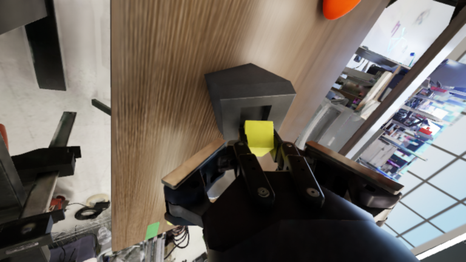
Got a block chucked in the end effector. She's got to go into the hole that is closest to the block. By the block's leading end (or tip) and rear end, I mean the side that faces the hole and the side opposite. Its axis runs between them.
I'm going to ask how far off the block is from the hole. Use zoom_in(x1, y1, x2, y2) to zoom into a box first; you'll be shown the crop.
zoom_in(210, 70, 310, 170)
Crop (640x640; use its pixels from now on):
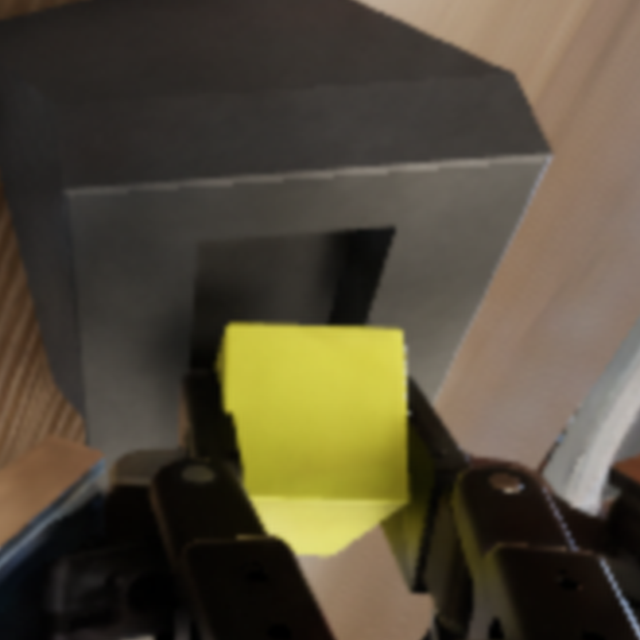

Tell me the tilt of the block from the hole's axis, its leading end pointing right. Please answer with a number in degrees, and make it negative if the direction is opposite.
10.9

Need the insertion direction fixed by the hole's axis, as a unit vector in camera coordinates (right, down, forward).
[-0.11, -0.83, 0.54]

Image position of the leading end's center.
(286, 381)

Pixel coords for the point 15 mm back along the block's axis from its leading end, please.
(288, 456)

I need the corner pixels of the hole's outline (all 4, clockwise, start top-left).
(198, 241), (397, 225), (333, 421), (183, 435)

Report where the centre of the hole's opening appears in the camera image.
(276, 345)

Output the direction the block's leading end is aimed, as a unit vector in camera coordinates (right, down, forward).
[0.02, -0.95, 0.31]

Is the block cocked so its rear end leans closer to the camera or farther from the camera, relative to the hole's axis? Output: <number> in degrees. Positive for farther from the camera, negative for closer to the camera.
13.3

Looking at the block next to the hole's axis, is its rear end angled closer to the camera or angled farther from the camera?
Farther

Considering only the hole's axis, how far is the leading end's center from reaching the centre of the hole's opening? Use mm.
10.1 mm

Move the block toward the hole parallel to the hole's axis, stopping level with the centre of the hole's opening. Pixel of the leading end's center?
(276, 339)
